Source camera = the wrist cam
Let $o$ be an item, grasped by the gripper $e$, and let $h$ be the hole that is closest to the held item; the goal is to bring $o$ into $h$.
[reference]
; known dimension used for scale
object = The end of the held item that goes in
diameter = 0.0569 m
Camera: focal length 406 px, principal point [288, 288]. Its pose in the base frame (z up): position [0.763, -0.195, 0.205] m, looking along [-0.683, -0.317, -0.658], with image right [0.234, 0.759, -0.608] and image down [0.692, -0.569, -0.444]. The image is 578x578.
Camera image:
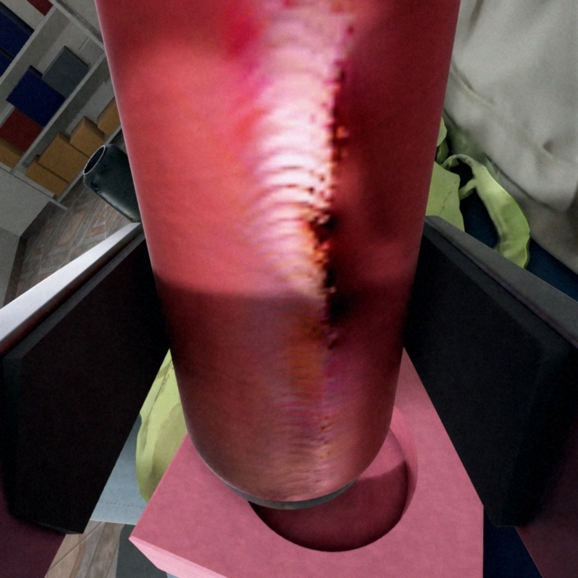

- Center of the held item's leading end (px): [288, 420]
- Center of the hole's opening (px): [325, 447]
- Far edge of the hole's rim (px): [331, 370]
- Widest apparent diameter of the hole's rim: 188 px
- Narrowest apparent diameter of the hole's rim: 175 px
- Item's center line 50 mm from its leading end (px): [286, 295]
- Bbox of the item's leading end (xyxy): [203, 356, 374, 509]
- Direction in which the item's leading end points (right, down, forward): [0.01, 0.77, 0.64]
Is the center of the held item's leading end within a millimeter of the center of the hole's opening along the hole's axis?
No
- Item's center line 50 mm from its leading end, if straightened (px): [291, 311]
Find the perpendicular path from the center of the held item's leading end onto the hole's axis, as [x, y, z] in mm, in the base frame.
[5.5, 8.5, -7.0]
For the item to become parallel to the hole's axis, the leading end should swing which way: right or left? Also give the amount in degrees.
Left, 2 degrees
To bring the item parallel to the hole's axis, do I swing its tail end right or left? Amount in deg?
Right, 2 degrees
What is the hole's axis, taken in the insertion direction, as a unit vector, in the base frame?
[0.00, -0.64, -0.77]
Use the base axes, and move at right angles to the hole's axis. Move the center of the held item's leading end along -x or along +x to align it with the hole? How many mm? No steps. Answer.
+x, 5.5 mm
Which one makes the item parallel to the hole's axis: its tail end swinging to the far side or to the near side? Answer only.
Near side
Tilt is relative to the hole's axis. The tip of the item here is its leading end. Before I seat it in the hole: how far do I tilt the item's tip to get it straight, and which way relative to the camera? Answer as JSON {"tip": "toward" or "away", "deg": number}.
{"tip": "away", "deg": 5}
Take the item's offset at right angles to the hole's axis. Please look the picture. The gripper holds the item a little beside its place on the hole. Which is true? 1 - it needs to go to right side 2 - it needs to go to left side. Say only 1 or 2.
1
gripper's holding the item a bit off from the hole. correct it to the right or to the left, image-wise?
to the right
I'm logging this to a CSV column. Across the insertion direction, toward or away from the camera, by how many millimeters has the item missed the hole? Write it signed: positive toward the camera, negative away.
-1.2
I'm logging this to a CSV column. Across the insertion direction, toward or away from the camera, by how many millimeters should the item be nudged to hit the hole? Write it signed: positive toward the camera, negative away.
1.2
